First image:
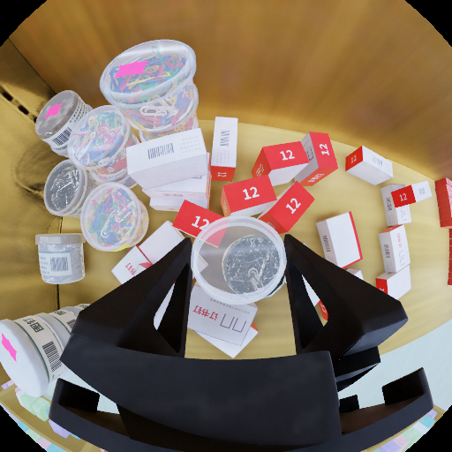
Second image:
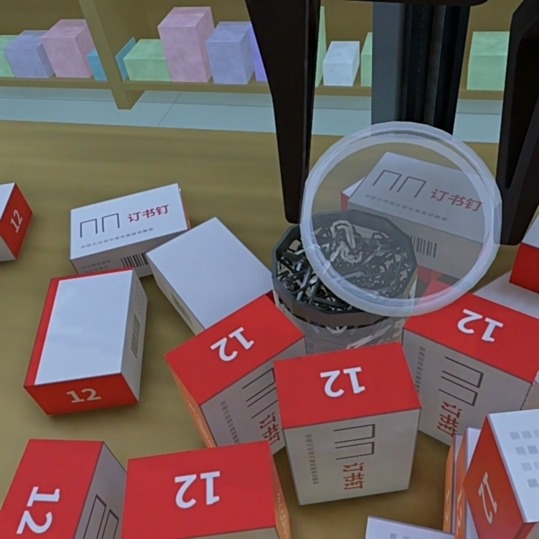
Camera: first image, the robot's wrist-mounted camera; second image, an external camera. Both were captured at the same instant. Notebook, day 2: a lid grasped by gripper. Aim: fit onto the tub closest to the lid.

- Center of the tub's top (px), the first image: [257, 267]
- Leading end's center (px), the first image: [238, 259]
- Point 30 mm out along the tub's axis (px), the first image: [268, 272]
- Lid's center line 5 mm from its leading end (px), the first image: [238, 255]
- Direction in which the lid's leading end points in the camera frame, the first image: [0.06, 0.59, 0.81]
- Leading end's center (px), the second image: [395, 221]
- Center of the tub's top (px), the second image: [342, 257]
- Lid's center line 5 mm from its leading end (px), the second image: [398, 216]
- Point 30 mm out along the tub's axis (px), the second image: [339, 187]
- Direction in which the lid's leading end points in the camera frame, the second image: [0.09, 0.22, 0.97]
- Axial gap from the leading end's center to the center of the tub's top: 24.1 mm
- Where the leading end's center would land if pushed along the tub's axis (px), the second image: [392, 277]
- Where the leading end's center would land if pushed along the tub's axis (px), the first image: [234, 257]
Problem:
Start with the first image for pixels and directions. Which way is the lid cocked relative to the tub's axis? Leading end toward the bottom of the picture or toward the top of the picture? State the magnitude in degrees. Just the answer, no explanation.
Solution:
Down, 29.2°
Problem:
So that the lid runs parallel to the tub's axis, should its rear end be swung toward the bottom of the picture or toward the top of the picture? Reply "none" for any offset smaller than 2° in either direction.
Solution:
Down
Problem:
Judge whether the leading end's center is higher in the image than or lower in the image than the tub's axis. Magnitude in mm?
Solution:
Higher, 7.6 mm
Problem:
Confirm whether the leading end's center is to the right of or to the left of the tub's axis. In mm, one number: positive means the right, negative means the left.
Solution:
-17.0
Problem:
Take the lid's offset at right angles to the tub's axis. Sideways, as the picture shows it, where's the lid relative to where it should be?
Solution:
Too far left
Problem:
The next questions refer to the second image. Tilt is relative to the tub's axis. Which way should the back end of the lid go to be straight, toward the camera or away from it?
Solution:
Away from the camera, by 29.7°.
